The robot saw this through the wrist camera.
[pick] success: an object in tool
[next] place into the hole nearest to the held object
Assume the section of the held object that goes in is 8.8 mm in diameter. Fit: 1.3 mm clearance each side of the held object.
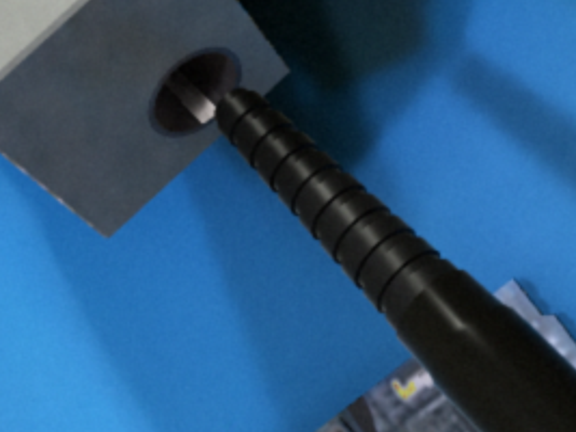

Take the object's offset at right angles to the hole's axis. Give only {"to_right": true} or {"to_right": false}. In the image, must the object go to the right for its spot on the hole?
{"to_right": false}
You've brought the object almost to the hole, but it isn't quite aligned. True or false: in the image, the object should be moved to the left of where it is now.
True
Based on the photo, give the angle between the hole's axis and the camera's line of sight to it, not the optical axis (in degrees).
53 deg
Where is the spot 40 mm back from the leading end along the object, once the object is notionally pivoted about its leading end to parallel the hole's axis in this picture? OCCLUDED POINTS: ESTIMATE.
(447, 326)
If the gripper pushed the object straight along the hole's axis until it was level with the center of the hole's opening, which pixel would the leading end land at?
(217, 90)
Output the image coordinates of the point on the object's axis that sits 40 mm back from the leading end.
(456, 329)
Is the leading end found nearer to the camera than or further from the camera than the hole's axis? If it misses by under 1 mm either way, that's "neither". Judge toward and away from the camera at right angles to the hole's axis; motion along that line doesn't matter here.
Further
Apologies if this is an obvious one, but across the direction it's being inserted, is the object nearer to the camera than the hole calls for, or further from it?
further
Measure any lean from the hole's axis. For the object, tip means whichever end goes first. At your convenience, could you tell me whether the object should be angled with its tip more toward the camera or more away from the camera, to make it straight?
Away
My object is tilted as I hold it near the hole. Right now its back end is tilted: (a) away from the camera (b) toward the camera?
a
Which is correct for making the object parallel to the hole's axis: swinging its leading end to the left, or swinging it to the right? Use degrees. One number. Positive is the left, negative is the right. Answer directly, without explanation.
-1
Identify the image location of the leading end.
(230, 104)
